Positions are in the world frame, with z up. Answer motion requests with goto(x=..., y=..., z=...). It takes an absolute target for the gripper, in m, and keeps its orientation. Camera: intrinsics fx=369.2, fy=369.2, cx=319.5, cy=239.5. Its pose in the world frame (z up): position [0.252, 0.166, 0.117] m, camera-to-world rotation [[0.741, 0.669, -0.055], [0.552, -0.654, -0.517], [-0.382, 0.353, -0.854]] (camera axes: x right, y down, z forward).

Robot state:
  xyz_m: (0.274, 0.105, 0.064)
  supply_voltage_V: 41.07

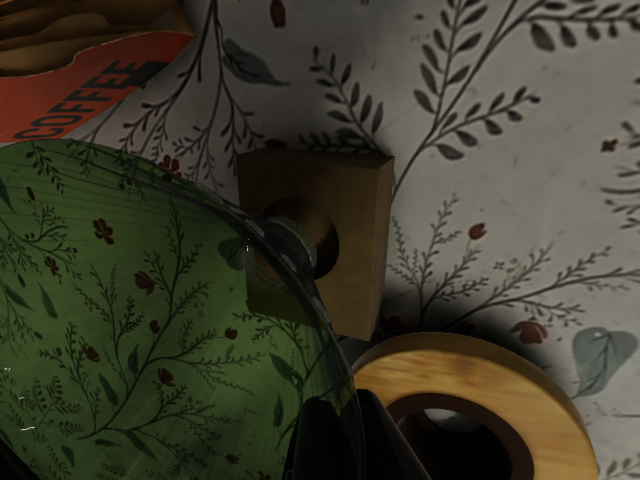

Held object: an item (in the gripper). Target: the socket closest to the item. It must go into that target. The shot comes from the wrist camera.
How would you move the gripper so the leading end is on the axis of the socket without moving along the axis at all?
goto(x=0.275, y=0.109, z=0.064)
